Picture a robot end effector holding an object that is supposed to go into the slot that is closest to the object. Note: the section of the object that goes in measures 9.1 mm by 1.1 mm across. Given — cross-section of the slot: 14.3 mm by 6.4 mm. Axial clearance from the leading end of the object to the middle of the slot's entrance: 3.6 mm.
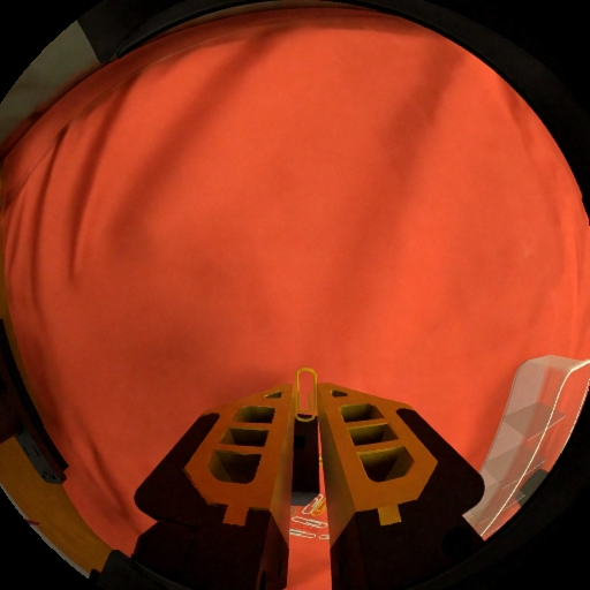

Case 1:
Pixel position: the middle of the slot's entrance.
(289, 441)

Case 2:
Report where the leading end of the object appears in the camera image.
(305, 421)

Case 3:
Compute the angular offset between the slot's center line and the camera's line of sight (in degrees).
28.5°

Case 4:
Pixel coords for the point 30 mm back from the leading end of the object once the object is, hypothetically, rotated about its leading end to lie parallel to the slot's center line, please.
(320, 378)

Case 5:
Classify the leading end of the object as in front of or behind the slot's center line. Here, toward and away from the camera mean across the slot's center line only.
Behind

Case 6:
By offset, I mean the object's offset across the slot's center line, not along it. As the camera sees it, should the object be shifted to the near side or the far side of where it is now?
the near side

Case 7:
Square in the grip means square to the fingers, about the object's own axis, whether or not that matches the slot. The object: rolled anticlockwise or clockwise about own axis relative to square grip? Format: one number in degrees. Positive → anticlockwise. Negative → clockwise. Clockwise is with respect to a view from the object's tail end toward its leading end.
-5.6

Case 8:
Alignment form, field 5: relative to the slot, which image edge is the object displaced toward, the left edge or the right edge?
Right edge

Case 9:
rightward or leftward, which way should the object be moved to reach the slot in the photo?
leftward

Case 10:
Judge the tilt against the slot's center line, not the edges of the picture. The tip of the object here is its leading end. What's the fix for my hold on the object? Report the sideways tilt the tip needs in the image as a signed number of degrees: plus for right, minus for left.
-11.6°

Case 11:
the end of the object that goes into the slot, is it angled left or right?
right
